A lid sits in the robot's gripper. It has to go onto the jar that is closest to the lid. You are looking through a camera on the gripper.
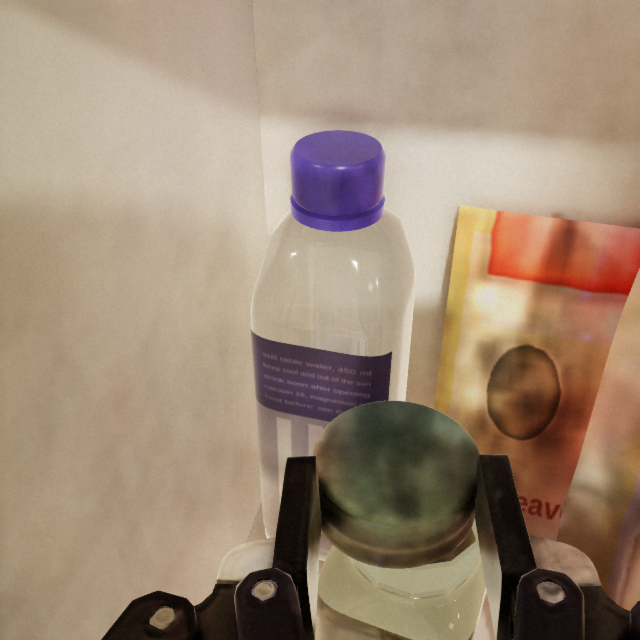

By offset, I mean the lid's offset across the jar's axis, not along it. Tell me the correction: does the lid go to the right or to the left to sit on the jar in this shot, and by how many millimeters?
To the right, 6.4 millimeters

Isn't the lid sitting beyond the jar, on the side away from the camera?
No

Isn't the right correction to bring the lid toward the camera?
No

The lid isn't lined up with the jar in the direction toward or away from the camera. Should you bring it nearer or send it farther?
Farther
